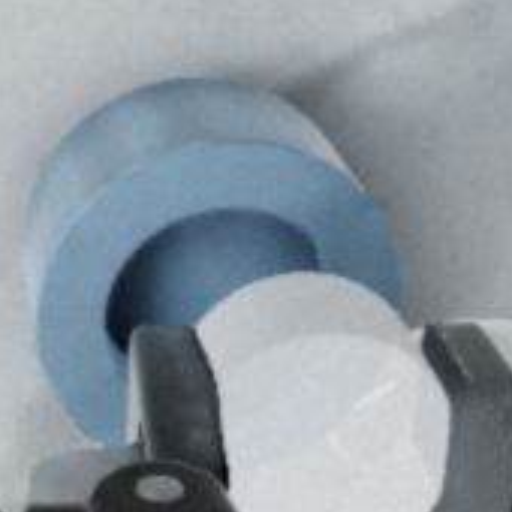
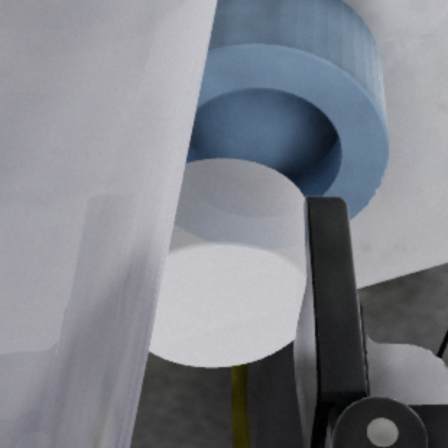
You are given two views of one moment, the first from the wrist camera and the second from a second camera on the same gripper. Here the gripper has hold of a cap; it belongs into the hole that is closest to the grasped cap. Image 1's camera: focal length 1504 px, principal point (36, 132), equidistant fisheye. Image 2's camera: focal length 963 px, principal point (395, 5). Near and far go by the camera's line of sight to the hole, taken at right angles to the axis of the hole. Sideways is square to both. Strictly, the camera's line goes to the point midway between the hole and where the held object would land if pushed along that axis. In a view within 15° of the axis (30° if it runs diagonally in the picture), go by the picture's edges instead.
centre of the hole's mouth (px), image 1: (223, 317)
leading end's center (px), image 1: (296, 390)
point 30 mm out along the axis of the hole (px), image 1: (272, 437)
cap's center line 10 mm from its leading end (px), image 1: (311, 427)
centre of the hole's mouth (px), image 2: (259, 155)
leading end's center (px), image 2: (221, 223)
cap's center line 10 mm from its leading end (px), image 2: (219, 270)
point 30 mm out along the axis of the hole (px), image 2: (248, 275)
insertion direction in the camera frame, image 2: [-0.06, -0.50, 0.86]
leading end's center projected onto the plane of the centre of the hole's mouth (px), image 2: (230, 151)
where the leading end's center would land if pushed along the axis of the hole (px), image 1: (263, 319)

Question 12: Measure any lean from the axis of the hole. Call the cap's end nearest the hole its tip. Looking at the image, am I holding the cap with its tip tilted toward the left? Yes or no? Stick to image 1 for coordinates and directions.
No

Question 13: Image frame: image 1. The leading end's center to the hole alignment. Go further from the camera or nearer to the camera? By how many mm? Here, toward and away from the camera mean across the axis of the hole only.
2.6 mm nearer

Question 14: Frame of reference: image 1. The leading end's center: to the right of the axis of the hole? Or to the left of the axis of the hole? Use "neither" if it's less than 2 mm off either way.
right

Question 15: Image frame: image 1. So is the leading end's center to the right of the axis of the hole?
yes

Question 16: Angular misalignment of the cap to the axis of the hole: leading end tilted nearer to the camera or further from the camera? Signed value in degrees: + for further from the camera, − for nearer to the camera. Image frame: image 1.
5

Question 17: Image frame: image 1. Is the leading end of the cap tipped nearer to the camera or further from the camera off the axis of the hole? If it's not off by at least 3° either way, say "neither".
further

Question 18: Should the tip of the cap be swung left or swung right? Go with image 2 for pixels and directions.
It should be swung right.
